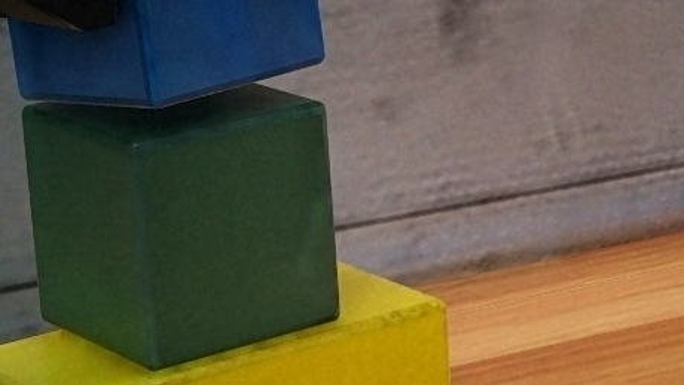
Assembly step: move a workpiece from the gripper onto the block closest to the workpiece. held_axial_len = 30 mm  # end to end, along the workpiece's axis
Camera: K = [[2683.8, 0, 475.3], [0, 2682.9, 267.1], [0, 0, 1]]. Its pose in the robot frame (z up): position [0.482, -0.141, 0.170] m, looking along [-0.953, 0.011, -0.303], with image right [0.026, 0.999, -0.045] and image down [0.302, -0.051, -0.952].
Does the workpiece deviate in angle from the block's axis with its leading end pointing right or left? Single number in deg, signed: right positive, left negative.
4
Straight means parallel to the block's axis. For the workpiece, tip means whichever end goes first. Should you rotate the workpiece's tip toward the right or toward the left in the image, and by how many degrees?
Toward the left, 4°
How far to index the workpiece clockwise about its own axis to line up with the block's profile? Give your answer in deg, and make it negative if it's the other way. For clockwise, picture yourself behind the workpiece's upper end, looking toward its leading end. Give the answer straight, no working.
8
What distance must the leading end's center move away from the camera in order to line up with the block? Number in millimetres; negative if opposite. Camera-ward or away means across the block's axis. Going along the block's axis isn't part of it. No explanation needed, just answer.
0.2
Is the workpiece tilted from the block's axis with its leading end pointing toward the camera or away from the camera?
toward
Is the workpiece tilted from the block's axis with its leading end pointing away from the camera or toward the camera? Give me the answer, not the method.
toward
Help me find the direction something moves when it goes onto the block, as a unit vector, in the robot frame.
[0.00, 0.00, -1.00]
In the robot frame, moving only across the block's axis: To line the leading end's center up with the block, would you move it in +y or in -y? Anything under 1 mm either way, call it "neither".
neither
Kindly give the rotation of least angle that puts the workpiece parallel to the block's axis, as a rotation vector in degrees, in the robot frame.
[-4, 4, 0]
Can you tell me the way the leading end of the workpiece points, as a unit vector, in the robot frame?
[0.07, 0.08, -0.99]
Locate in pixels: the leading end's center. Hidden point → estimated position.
(173, 82)
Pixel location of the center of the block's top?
(171, 102)
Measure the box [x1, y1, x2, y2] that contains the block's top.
[15, 64, 330, 145]
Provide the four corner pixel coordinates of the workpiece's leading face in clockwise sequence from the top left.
(16, 102), (190, 57), (331, 63), (154, 111)
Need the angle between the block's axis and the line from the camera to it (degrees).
76 deg
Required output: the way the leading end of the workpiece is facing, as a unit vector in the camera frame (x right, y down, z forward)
[0.12, 0.96, 0.23]
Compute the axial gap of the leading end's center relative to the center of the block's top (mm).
2.6 mm
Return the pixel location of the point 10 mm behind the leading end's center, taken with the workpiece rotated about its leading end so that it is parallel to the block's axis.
(167, 6)
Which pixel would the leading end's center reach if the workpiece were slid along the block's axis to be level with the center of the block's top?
(175, 102)
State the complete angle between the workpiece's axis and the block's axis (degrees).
6 deg
